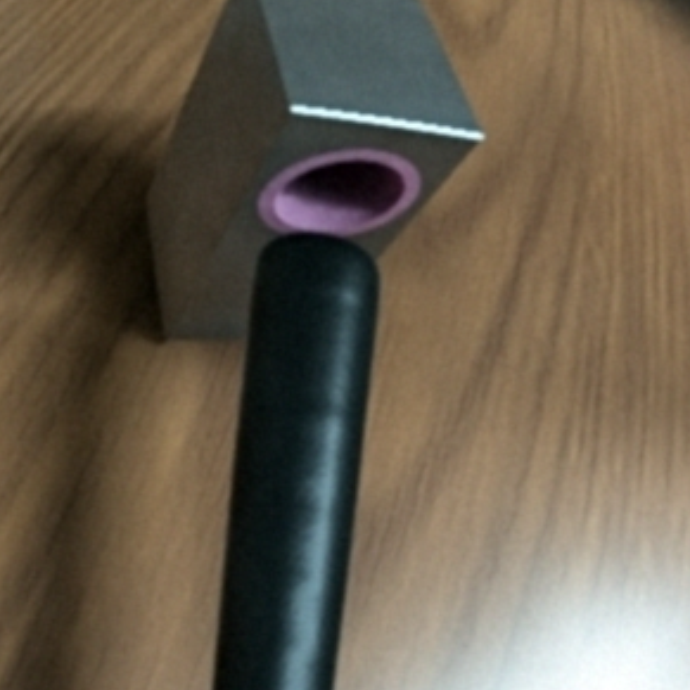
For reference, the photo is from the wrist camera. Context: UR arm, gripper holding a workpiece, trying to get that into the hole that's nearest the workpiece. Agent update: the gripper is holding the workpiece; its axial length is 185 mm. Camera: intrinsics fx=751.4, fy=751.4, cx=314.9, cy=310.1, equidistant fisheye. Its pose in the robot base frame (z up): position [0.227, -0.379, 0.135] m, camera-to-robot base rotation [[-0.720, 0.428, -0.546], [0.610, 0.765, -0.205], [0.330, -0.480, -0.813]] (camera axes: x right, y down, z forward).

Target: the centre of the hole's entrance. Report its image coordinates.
(341,197)
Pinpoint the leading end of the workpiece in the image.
(320,249)
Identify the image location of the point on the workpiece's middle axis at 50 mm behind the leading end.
(283,588)
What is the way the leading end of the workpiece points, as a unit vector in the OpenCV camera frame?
[0.10, -0.89, 0.44]
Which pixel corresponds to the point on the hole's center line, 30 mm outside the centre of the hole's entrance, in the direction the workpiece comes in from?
(392,373)
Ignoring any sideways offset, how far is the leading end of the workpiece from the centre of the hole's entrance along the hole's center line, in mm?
8 mm
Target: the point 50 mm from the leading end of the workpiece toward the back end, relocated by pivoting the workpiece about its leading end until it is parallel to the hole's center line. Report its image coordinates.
(407,579)
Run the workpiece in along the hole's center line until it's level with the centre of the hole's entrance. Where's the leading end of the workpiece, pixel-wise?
(309,208)
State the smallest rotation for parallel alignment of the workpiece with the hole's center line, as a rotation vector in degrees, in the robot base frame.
[6, -3, 17]
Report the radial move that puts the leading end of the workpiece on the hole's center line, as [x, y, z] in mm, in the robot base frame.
[-3.7, 1.9, 3.2]
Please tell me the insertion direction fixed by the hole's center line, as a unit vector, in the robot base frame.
[-0.45, -0.89, 0.00]
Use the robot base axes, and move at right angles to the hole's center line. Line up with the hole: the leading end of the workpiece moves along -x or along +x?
-x
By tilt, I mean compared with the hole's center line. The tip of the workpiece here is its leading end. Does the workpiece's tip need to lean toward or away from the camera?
It needs to lean toward the camera.
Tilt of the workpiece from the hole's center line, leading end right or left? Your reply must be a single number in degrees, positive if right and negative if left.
18
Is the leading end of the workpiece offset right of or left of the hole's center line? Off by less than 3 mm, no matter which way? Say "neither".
Left
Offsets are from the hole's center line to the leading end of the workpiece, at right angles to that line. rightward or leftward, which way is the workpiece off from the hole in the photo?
leftward
